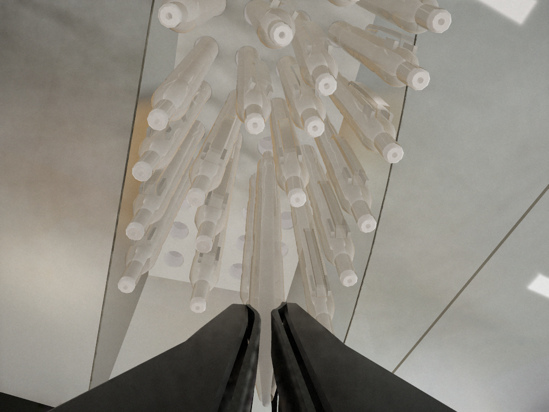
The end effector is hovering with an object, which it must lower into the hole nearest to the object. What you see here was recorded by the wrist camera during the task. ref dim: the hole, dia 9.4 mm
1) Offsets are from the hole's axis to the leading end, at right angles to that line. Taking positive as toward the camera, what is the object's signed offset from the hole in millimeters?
-3.4 mm
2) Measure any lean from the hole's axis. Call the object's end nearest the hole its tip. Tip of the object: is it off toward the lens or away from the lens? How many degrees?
Away from the lens, 2°
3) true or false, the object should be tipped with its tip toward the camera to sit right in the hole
true
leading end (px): x=268, y=154
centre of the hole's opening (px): x=268, y=147
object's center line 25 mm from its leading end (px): x=267, y=175
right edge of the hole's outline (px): x=279, y=147
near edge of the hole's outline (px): x=268, y=136
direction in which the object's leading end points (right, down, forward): [-0.01, -0.45, 0.90]
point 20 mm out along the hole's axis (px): x=268, y=164
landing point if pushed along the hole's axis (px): x=268, y=153
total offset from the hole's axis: 3.4 mm
